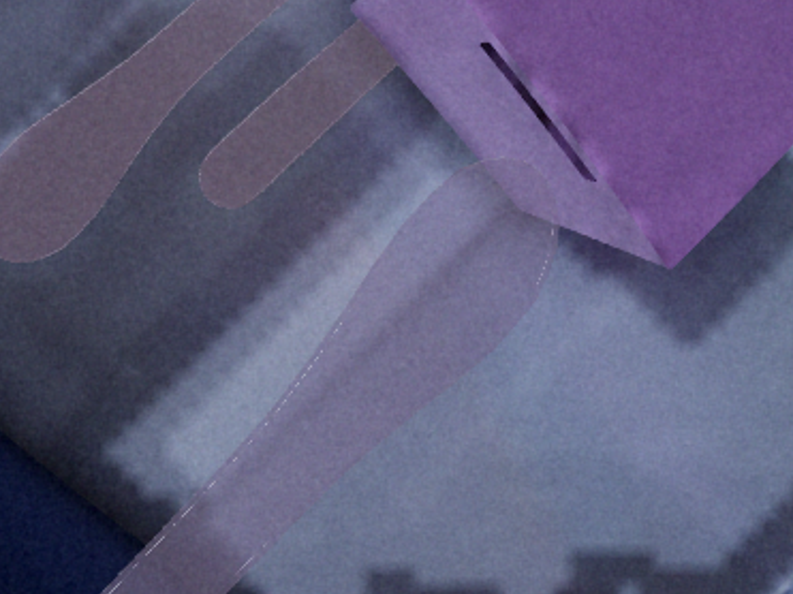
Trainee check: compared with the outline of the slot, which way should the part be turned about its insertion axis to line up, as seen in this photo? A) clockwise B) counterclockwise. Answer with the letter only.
B
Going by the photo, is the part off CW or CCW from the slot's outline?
It's off 12° CW.
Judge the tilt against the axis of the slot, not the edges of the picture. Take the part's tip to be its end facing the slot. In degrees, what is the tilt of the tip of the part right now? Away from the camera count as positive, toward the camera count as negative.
+18°
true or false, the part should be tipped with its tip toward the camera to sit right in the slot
true
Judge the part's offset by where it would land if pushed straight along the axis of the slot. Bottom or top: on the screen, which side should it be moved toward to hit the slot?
top
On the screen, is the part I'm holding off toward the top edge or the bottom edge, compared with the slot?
bottom
